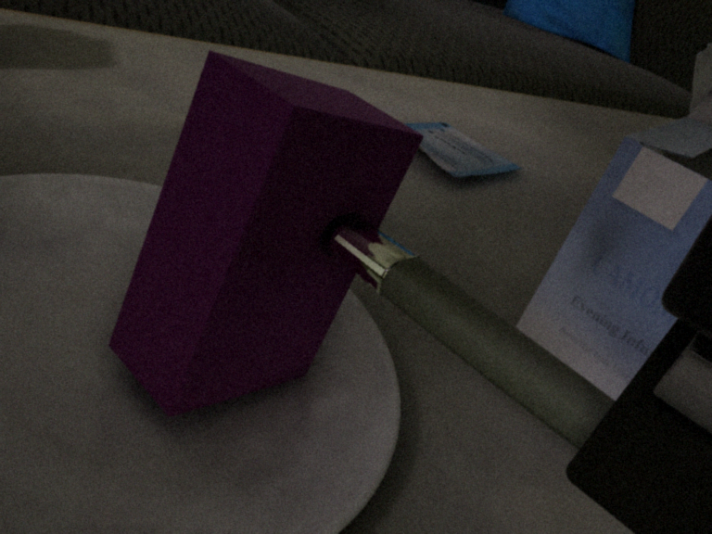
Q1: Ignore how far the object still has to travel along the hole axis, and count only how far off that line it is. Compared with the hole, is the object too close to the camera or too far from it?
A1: Too close
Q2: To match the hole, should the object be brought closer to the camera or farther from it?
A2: Farther
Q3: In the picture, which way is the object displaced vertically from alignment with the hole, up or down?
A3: Up
